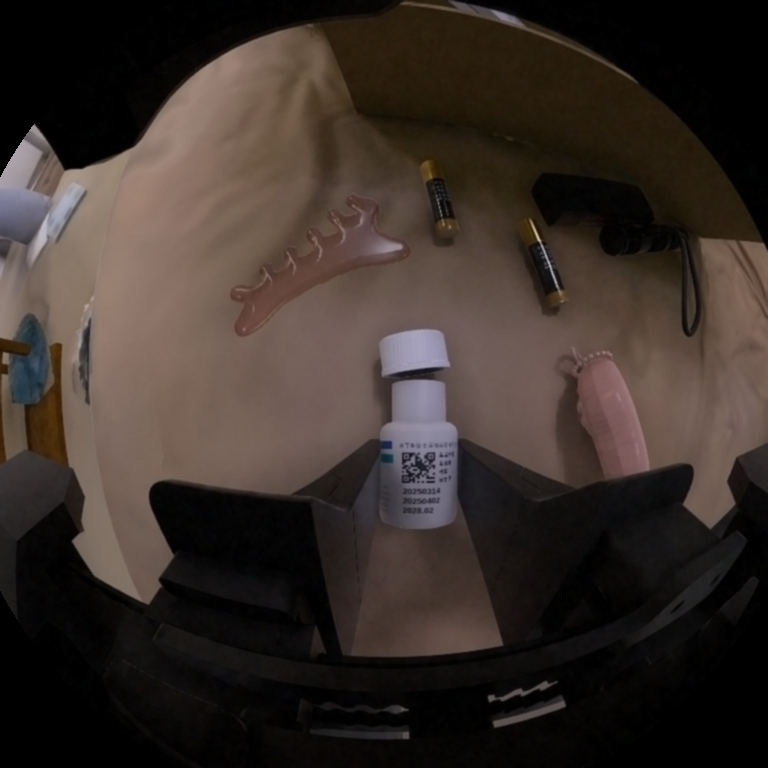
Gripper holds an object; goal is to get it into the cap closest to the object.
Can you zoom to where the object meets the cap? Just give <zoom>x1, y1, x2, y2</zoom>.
<zoom>320, 350, 530, 560</zoom>
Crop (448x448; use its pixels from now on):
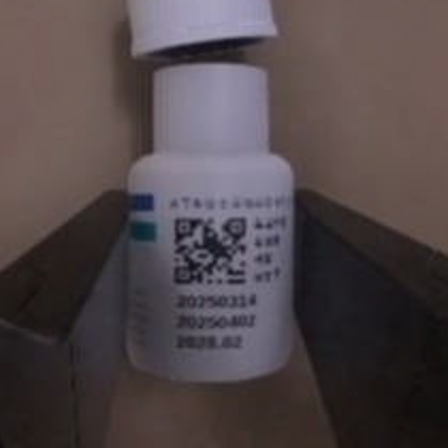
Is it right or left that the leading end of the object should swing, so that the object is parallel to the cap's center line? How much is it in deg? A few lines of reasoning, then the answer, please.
Leading end at (210,74)
30 mm back along its center line: (210,255)
If it were straight, that would be at (232,250)
The difference has a component of 22.2 px left
At about 6.0 px/mm, that's 22.2 / 6.0 = 3.7 mm
Its back end leans asin(3.7 / 30) = 7° that way, so its leading end points right
So: Left, 7 deg
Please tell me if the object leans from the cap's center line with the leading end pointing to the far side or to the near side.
Far side
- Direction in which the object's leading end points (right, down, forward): [0.01, -0.98, 0.19]
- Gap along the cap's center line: 4.6 mm
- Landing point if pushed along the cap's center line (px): (206,47)
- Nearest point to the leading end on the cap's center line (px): (209,75)
